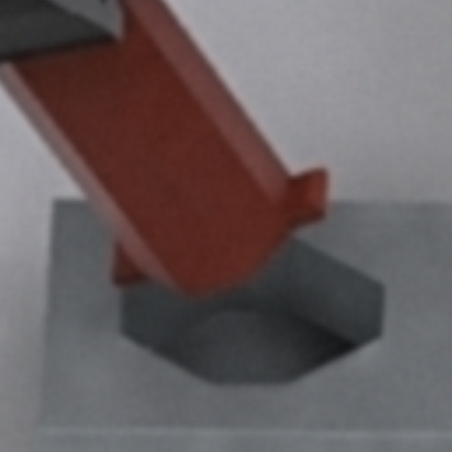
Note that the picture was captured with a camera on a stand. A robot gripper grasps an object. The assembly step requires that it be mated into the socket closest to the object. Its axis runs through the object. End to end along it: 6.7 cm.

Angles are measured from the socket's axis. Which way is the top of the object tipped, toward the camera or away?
away
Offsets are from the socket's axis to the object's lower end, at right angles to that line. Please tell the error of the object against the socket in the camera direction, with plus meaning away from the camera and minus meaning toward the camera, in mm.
+3 mm
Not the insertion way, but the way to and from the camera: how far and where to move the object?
3 mm closer to the camera
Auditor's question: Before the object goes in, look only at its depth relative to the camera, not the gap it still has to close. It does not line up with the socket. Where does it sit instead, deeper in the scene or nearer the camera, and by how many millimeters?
Deeper in the scene, 3 mm
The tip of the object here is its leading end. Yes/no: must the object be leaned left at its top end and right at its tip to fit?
no
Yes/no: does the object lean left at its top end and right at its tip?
yes
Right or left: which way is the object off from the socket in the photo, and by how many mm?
Left, 2 mm
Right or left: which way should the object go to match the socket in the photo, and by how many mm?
Right, 2 mm
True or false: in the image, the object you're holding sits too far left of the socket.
True
